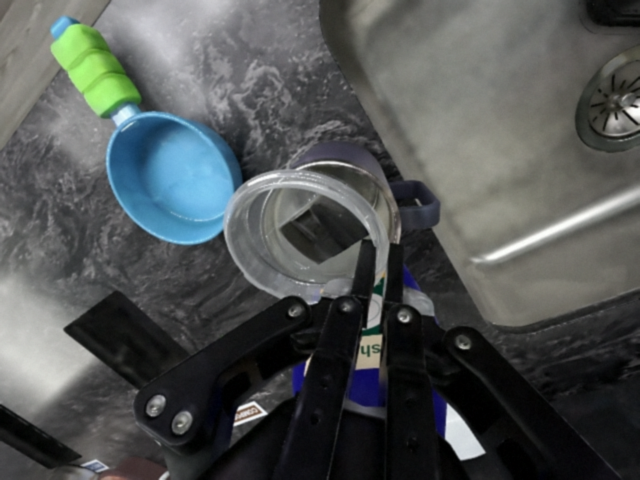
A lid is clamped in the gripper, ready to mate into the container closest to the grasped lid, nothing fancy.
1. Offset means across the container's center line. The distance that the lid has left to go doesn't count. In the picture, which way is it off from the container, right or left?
left

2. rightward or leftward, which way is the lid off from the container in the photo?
leftward

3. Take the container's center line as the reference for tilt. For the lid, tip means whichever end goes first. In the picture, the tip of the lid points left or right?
right

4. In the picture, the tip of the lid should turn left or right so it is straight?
left

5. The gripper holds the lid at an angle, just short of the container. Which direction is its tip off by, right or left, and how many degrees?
Right, 2 degrees

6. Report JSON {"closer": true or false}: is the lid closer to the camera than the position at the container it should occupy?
{"closer": true}

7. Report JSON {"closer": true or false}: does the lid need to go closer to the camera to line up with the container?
{"closer": false}

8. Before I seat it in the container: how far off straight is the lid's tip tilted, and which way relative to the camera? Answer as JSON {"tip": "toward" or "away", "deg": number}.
{"tip": "toward", "deg": 13}

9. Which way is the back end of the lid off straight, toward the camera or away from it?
Away from the camera, by 13°.

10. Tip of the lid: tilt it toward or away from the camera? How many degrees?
Away, 13°
